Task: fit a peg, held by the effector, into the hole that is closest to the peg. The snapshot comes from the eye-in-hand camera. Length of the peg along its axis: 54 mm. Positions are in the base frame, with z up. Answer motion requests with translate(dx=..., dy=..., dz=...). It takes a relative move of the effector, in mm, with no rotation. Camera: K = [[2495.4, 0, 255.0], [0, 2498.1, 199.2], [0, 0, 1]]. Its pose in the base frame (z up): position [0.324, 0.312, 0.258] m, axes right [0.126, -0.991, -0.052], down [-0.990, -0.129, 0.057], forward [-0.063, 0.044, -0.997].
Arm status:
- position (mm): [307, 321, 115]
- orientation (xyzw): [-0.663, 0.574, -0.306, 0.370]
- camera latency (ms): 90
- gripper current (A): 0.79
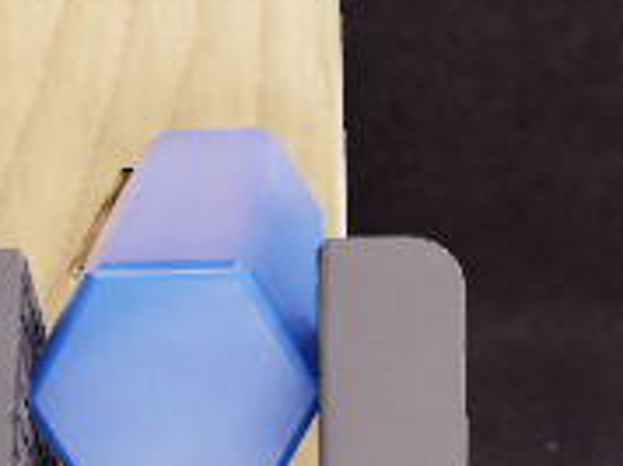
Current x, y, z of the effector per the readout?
[307, 321, 115]

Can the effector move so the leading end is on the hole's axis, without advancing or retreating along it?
translate(dx=-4, dy=2, dz=0)
